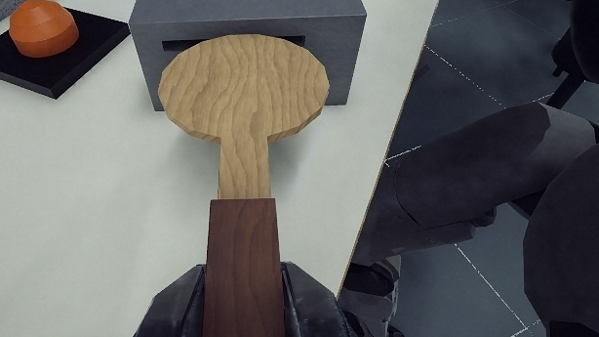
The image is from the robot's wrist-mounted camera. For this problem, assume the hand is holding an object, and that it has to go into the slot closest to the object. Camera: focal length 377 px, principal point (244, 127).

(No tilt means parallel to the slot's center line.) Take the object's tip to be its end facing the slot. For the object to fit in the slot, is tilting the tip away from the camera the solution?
No

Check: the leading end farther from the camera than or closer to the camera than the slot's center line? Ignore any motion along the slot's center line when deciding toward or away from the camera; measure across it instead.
closer

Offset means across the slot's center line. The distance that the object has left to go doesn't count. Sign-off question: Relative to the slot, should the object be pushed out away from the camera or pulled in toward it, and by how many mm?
Out away from the camera, 6.0 mm
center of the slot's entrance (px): (233, 43)
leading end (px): (243, 38)
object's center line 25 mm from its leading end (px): (243, 68)
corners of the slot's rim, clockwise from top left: (161, 40), (305, 35), (304, 46), (164, 51)
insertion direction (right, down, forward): [-0.01, -0.74, 0.67]
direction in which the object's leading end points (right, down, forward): [-0.01, -0.70, 0.71]
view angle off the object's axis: 31.0°
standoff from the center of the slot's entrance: 3.9 mm
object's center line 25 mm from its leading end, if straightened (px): (243, 71)
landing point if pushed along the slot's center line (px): (242, 33)
